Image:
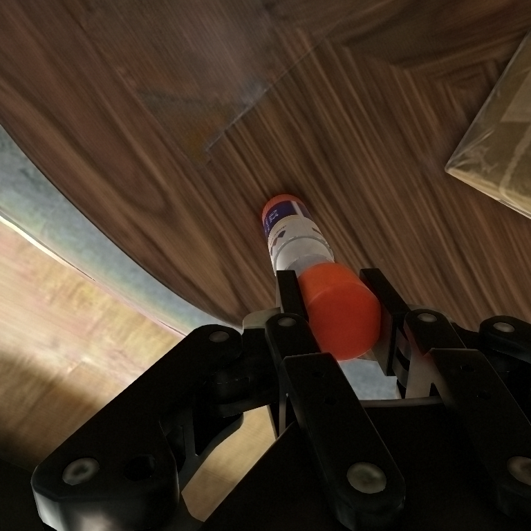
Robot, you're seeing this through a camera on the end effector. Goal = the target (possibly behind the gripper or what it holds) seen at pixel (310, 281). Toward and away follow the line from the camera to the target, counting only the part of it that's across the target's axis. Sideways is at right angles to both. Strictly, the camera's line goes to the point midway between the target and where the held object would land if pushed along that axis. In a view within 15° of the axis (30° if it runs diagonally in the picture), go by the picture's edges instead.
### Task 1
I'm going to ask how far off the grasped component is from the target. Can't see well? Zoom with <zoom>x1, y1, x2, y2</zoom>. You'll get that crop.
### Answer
<zoom>250, 230, 390, 370</zoom>
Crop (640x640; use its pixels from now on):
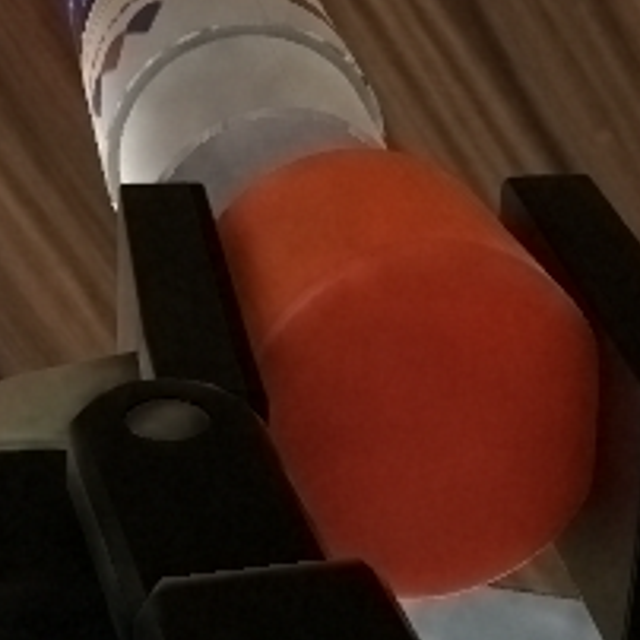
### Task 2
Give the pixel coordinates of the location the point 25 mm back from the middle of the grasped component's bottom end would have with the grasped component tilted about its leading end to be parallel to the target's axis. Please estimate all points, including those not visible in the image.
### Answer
(419, 464)
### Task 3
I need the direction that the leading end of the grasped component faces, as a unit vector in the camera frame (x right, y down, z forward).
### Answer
[-0.08, -0.25, 0.96]
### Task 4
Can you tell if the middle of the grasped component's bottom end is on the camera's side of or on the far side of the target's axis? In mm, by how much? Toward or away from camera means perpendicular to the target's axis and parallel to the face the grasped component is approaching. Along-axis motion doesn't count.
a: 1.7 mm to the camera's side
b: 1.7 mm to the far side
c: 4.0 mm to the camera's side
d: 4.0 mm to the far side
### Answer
b
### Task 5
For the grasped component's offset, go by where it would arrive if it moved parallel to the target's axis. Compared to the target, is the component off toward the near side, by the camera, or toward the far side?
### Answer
Toward the far side, 1.7 mm.
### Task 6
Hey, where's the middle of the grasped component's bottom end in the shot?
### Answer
(349, 309)
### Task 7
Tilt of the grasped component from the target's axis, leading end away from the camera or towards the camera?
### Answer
Away
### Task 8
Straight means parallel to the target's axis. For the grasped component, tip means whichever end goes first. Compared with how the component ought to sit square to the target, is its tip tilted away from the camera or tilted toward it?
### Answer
Away from the camera
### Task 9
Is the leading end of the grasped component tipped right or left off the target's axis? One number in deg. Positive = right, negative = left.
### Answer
-3
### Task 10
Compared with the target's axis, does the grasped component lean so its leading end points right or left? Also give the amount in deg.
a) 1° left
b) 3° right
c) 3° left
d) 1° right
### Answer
c
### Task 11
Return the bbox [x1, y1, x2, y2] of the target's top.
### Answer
[140, 106, 414, 360]
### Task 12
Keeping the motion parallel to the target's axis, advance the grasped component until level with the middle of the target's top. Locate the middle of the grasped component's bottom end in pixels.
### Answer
(318, 238)
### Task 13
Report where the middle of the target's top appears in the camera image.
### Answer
(277, 236)
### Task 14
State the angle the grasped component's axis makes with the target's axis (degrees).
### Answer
7°
